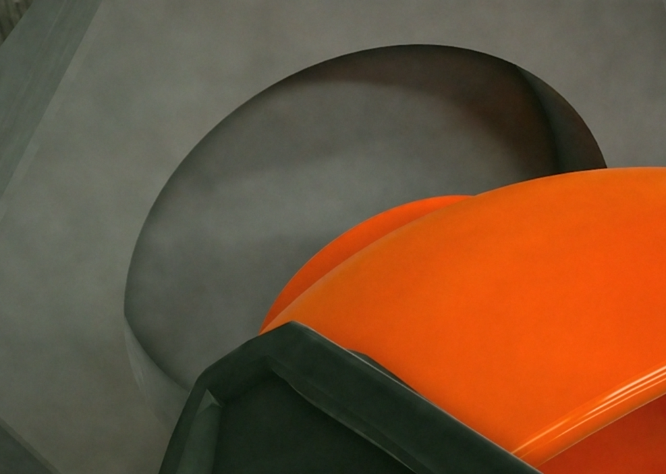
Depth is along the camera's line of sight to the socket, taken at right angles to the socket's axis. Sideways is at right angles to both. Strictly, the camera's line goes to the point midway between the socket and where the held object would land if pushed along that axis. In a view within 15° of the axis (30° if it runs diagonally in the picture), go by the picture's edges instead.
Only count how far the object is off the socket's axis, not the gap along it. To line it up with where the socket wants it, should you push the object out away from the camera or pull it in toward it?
Push out
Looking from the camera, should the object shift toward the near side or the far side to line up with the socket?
Far side
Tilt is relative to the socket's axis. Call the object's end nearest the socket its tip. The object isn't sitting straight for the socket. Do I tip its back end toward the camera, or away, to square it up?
Toward
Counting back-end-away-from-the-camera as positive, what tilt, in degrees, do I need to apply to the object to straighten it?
-13.4 degrees
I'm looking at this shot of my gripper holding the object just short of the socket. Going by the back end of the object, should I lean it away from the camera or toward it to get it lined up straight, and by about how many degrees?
Toward the camera, 13.4°
